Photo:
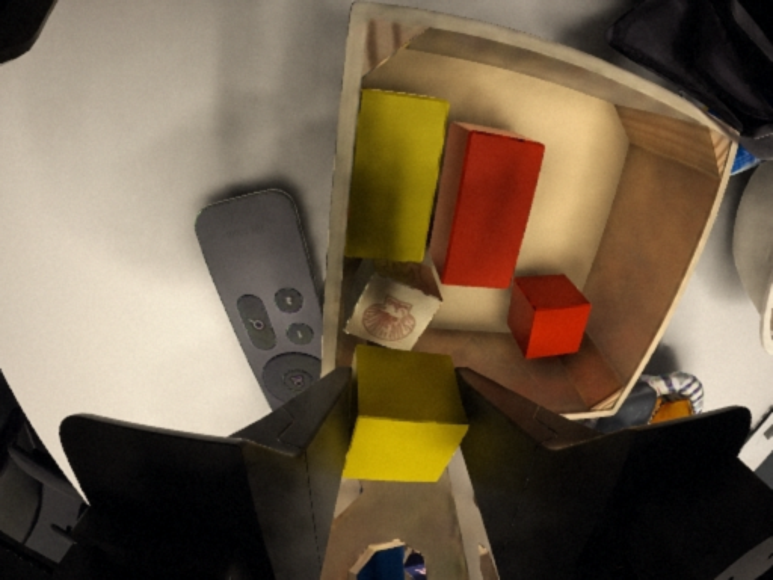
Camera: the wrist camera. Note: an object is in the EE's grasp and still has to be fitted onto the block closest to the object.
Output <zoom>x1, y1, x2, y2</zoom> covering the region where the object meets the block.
<zoom>190, 190, 520, 520</zoom>
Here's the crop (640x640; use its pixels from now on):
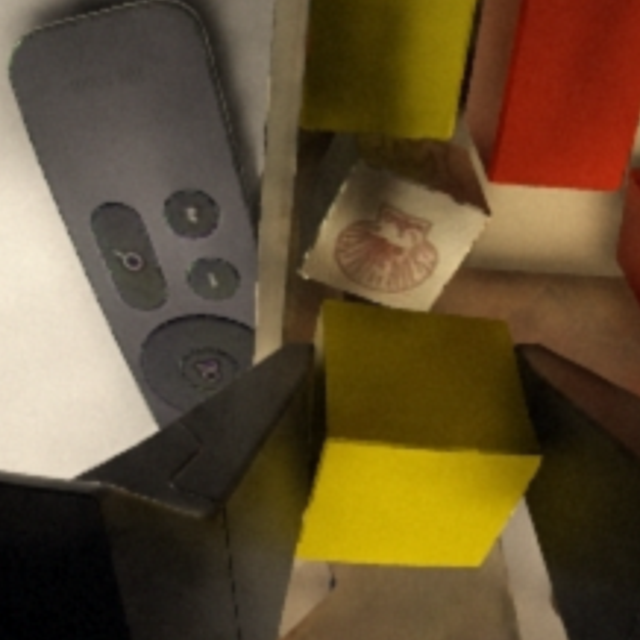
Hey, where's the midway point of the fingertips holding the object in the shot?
(399, 377)
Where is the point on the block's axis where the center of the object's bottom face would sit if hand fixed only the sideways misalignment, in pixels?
(408, 365)
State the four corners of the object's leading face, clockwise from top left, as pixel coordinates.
(322, 296), (507, 318), (455, 438), (294, 424)
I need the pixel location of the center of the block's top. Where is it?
(393, 246)
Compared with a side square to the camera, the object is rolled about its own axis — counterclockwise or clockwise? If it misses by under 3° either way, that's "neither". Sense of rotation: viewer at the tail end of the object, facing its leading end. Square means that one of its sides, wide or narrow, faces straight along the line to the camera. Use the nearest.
Clockwise
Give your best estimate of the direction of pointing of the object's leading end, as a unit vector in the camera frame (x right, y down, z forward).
[-0.07, -0.52, 0.85]
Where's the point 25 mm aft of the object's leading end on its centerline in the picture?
(411, 501)
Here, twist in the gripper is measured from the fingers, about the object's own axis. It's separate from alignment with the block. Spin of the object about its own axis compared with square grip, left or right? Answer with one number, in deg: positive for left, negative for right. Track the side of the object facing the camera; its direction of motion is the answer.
-11
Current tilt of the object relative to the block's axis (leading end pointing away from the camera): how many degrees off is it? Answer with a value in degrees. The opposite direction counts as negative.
-1
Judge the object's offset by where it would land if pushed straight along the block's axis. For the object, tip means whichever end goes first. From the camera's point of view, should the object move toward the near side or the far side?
Toward the near side.
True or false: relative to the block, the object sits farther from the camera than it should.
True
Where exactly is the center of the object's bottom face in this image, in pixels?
(396, 375)
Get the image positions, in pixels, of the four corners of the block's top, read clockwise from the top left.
(357, 158), (494, 215), (423, 320), (294, 275)
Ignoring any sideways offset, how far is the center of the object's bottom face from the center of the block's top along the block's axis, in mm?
33.7 mm
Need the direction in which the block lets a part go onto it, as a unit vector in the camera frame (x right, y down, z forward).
[-0.06, -0.51, 0.86]
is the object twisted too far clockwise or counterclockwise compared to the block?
counterclockwise
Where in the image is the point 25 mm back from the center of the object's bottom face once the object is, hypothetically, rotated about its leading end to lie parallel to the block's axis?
(409, 500)
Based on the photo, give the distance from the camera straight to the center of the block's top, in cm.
14.6 cm
